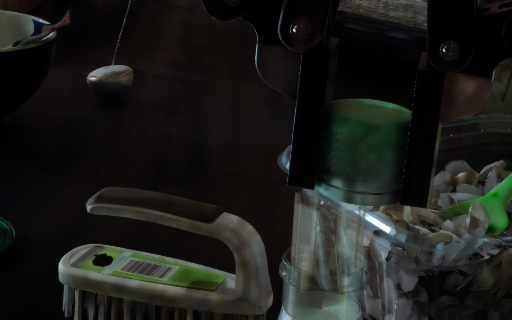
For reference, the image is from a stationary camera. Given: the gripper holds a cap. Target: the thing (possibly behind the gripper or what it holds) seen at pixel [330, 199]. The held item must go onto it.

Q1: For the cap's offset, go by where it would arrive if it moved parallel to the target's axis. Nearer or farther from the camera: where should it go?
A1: nearer
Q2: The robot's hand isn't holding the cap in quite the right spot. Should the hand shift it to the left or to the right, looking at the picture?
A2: It should shift it to the left.
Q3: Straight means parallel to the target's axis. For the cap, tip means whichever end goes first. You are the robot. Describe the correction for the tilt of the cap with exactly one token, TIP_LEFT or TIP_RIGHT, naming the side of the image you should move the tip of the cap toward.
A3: TIP_RIGHT
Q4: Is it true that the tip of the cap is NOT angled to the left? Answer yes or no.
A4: no
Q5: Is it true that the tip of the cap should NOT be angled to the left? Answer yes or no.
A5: yes
